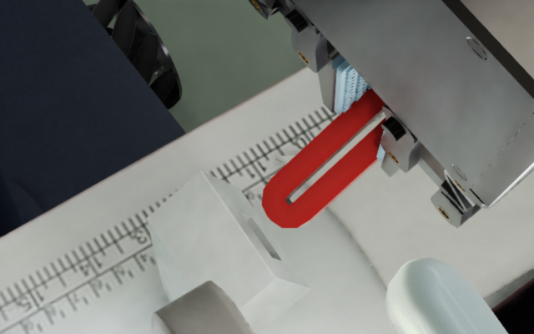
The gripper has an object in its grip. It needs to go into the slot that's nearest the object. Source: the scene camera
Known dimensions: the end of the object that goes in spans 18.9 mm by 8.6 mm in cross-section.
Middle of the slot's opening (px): (261, 236)
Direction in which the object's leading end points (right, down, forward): [-0.72, 0.67, 0.18]
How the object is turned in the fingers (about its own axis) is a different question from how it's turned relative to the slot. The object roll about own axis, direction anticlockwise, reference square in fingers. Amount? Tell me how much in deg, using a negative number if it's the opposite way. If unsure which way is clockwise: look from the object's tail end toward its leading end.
0
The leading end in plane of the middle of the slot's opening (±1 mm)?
No
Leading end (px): (271, 217)
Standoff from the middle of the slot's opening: 8 mm
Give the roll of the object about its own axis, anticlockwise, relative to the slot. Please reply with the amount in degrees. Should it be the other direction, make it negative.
+17
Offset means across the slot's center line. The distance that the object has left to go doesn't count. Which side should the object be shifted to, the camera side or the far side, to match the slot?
The far side, 3 mm.
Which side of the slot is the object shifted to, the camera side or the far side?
The camera side, 3 mm.
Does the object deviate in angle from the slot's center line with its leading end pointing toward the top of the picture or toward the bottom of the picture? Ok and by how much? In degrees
Down, 2 deg
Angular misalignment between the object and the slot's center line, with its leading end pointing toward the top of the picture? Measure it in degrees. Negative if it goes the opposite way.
-2
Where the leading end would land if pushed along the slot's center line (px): (254, 232)
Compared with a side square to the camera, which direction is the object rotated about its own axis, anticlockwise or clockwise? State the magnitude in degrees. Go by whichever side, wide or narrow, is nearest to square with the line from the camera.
Clockwise, 6 deg
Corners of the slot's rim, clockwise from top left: (240, 212), (251, 217), (282, 261), (271, 257)
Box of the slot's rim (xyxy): [240, 212, 282, 261]
